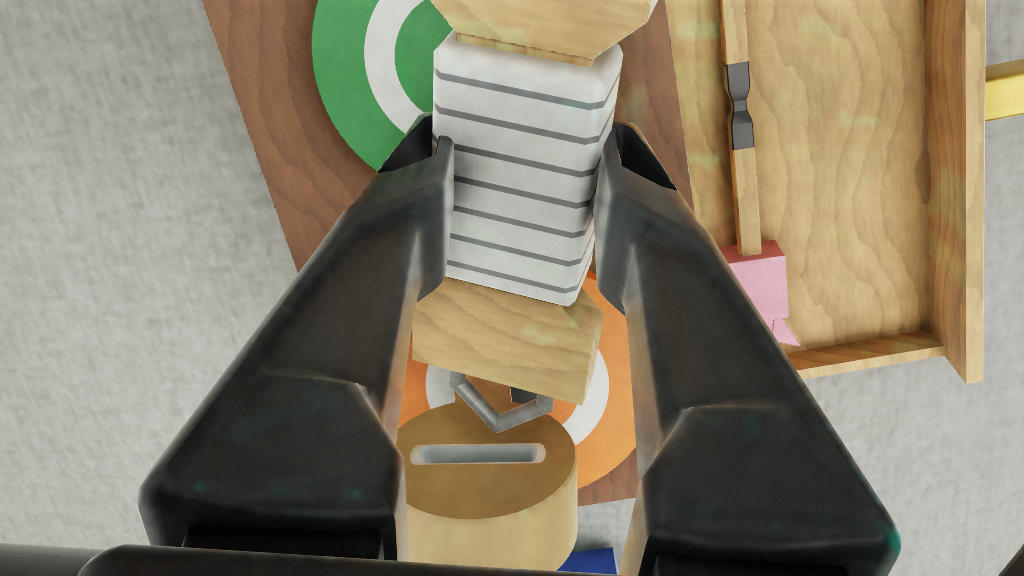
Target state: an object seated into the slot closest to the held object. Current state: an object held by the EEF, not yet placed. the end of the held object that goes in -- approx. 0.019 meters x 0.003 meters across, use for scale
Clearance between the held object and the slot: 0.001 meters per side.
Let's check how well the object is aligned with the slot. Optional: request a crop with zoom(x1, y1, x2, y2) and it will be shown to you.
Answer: zoom(270, 80, 750, 560)
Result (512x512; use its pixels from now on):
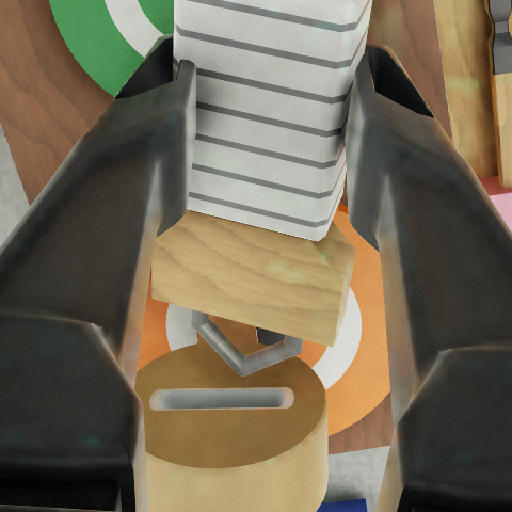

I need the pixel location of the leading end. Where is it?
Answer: (242, 372)

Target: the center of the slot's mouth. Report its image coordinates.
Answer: (221, 398)

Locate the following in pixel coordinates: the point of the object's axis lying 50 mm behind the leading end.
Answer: (263, 126)

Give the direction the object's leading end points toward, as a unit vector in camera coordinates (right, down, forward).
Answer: [-0.07, 0.77, 0.63]

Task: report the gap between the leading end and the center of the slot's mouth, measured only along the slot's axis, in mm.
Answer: 2 mm

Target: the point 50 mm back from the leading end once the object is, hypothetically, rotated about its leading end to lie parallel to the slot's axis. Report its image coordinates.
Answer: (227, 92)

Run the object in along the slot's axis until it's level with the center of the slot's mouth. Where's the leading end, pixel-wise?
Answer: (243, 383)

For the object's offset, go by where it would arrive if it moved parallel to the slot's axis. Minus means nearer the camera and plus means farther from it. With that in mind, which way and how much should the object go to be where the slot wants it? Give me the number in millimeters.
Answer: -4 mm

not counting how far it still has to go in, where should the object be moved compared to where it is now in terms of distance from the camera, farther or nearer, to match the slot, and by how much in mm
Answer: nearer, 4 mm

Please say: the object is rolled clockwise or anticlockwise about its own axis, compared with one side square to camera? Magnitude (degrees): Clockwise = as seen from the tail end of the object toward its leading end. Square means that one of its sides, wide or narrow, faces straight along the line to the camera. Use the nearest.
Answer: clockwise, 14 degrees

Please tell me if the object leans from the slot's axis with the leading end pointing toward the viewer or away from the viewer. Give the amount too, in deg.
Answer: away, 13 degrees

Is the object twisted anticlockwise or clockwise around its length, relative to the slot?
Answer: clockwise

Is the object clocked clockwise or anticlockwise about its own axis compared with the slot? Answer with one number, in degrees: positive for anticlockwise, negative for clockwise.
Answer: -16

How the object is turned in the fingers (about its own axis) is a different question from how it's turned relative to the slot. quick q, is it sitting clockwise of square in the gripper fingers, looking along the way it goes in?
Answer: yes

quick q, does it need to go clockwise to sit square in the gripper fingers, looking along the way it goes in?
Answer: no

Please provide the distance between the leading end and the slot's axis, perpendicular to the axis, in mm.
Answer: 5 mm
